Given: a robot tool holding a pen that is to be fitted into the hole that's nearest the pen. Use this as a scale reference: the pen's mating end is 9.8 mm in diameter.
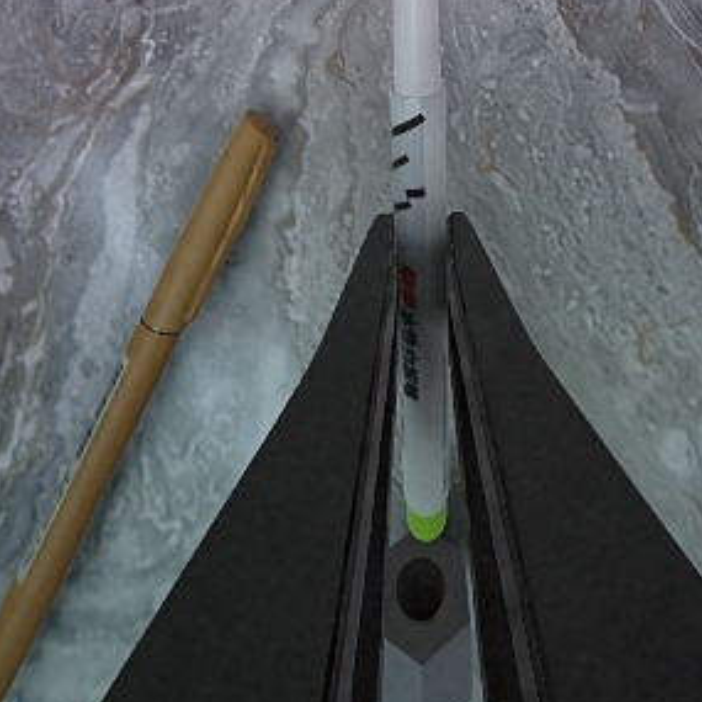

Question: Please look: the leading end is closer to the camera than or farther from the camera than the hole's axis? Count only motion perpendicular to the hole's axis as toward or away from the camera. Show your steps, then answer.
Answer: Leading end at (426, 514), hole at (420, 587)
Gap along the axis ≈ 18.3 mm
Pushed straight in, it lands at (427, 603)
Its miss has a component of 16.3 px closer to the camera
Scale that way ≈ 6.01 px/mm
Offset = 16.3 / 6.01 = 2.7 mm
=> Closer

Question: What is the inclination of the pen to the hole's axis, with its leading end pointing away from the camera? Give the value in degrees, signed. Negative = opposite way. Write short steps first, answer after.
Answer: If it were straight, the pen would be seen about 42° from end-on
It's seen about 30° from end-on
Its rear end leans 42 - 30 = 12° closer to the camera, so its leading end points farther from the camera
=> 12
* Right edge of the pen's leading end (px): (446, 514)
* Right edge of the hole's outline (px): (445, 586)
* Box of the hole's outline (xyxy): [395, 556, 445, 621]
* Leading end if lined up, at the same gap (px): (419, 501)
